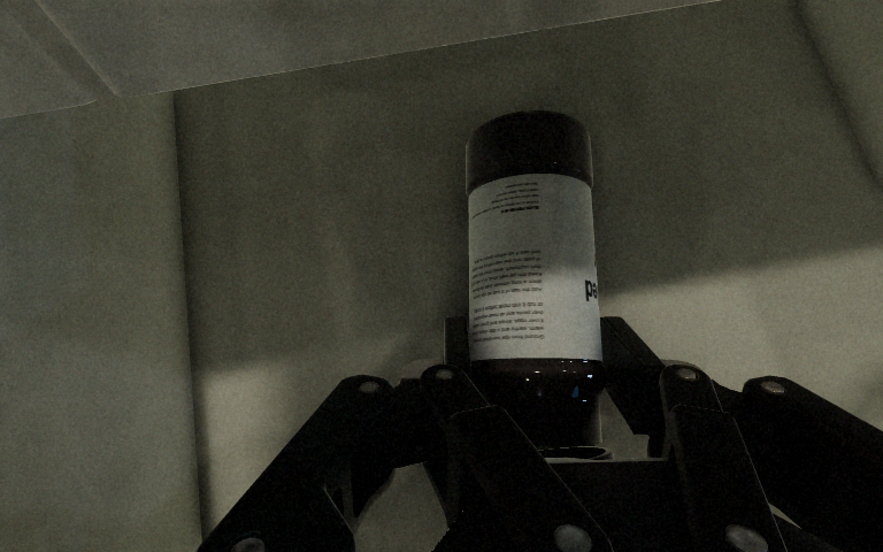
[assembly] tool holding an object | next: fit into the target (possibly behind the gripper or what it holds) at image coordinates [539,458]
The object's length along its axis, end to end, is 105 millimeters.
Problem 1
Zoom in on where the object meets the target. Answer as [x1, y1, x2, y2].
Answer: [280, 100, 720, 540]
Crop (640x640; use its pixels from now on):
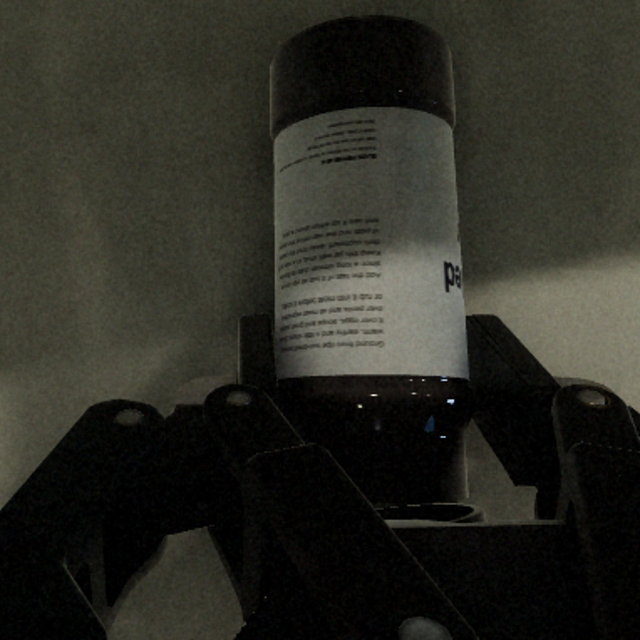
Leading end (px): (374, 493)
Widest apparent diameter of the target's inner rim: 190 px
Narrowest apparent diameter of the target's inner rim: 24 px
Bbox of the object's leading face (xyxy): [285, 486, 467, 503]
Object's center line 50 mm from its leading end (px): (366, 271)
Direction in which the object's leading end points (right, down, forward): [-0.01, 0.97, -0.23]
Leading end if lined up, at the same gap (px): (372, 494)
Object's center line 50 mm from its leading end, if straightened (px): (334, 274)
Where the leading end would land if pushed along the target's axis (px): (378, 518)

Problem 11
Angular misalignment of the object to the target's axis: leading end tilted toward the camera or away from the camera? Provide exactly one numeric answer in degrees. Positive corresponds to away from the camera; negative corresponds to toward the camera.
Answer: 0

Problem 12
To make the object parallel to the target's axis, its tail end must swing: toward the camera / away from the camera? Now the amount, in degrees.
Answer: 0 degrees

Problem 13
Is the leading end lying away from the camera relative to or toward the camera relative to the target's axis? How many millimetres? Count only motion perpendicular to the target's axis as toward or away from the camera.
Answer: Can't tell exactly from this view: probably between 2 mm toward and 11 mm away. A closer look or another angle would help.

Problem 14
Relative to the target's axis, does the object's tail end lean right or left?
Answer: Right

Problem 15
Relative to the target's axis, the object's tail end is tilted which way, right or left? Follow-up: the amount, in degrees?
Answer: Right, 8 degrees
